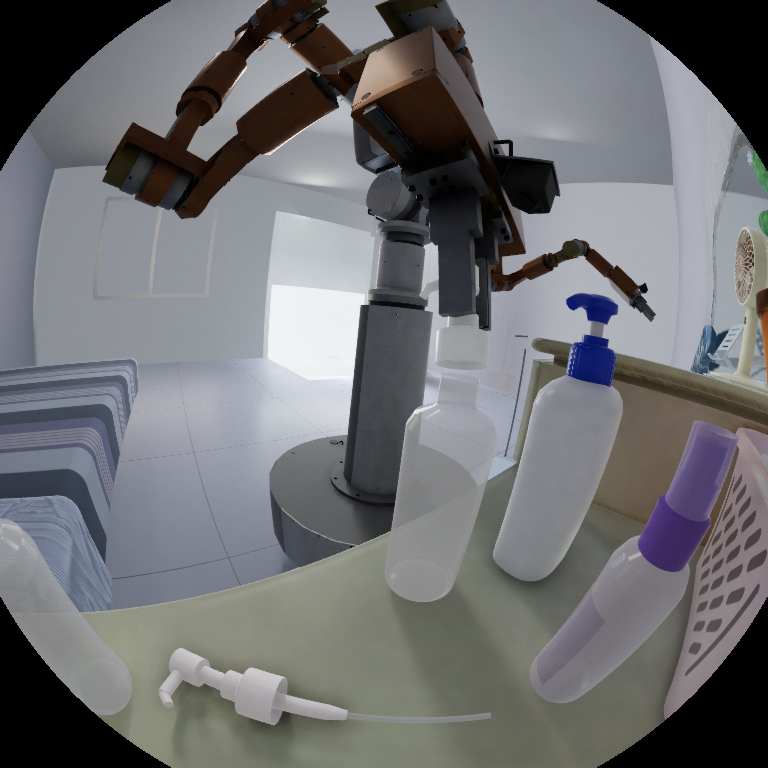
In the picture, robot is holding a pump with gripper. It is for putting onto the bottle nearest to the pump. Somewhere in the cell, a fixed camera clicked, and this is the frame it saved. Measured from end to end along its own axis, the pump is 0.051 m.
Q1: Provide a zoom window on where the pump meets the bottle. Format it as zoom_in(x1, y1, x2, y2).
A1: zoom_in(370, 310, 530, 470)
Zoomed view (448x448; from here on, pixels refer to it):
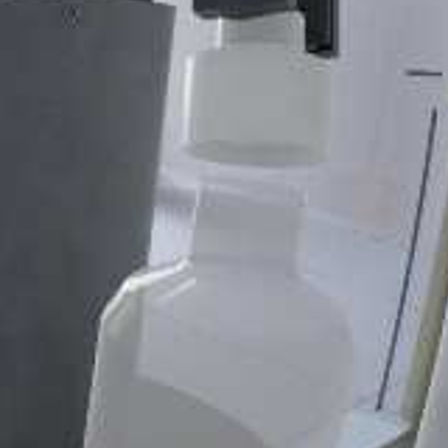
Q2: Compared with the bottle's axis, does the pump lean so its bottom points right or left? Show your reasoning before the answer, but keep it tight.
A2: Bottom at (256,157)
20 mm back along its center line: (257,43)
If it were straight, that would be at (272,37)
The difference has a component of 14.5 px left
At about 5.93 px/mm, that's 14.5 / 5.93 = 2.4 mm
Its upper end leans asin(2.4 / 20) = 7° that way, so its bottom points right
Final answer: Right
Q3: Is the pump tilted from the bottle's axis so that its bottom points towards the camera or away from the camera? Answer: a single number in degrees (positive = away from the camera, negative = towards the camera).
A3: -19
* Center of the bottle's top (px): (241,265)
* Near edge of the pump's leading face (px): (255,140)
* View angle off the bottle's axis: 75 deg
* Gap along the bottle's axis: 18.6 mm
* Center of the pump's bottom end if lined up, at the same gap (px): (258,158)
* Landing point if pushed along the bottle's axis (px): (240,264)
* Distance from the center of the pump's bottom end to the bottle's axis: 0.7 mm
